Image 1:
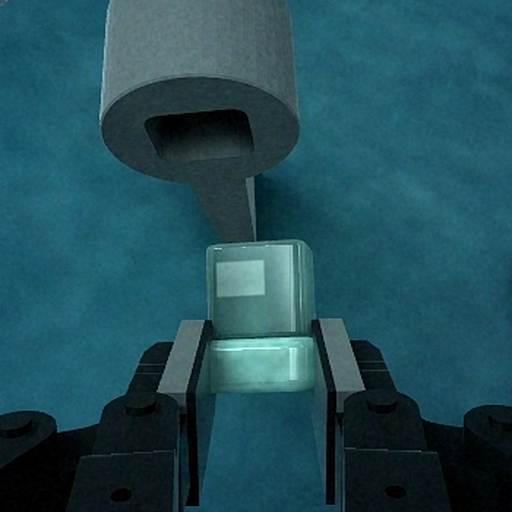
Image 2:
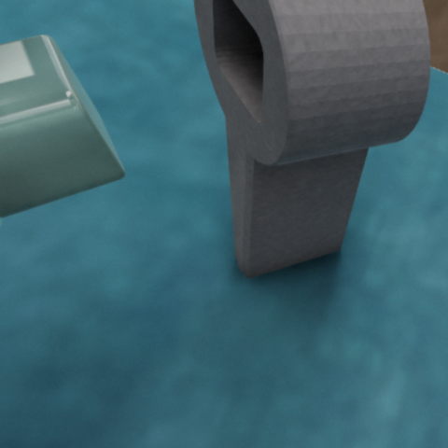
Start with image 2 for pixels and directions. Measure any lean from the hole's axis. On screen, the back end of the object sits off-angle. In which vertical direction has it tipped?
Down
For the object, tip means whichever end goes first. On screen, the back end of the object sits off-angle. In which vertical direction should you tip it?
Up
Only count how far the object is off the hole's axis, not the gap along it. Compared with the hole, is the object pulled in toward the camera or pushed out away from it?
Pulled in
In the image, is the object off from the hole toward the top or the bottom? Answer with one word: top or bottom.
bottom
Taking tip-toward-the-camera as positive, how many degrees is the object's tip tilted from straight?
10.2 degrees
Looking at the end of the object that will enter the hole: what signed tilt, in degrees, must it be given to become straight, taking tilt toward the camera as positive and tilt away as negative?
-10.2°
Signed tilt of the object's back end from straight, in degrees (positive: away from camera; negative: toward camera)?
+10.2°
